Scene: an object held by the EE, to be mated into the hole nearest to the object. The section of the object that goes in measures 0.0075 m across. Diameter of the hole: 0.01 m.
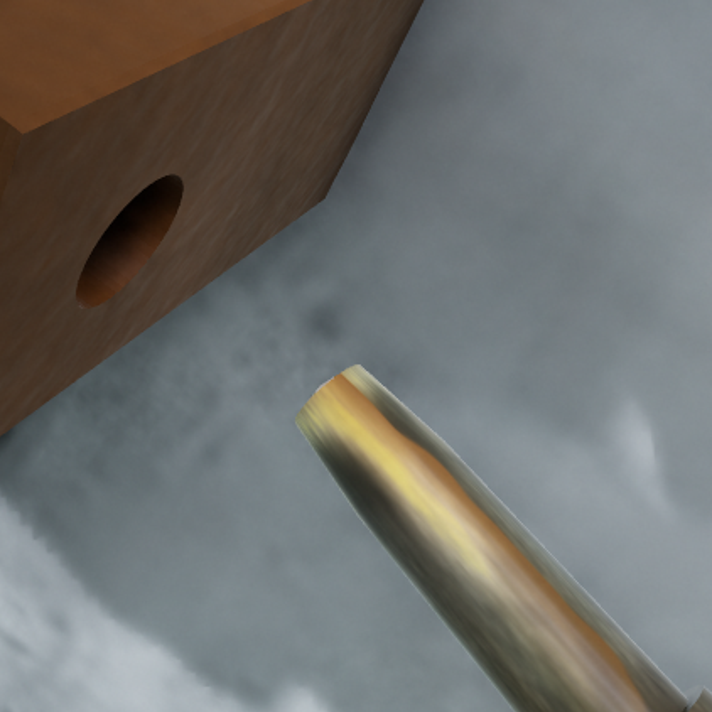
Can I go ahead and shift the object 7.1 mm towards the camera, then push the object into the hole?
Not yet. Tilt the object's tail end 12° up in the image and 5° away from the camera, pivoting on its leading end. Then make that move, and push it straight in.
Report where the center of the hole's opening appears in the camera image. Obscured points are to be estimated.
[131, 242]
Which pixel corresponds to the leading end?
[320, 385]
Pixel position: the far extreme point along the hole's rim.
[150, 256]
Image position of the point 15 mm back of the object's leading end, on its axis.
[476, 567]
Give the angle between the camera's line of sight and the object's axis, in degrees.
77
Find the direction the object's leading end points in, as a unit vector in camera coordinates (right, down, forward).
[-0.64, -0.71, 0.31]
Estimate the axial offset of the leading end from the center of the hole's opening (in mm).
13.7
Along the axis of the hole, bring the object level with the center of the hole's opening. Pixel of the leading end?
[156, 263]
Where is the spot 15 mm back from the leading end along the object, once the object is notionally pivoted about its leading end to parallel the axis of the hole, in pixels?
[512, 527]
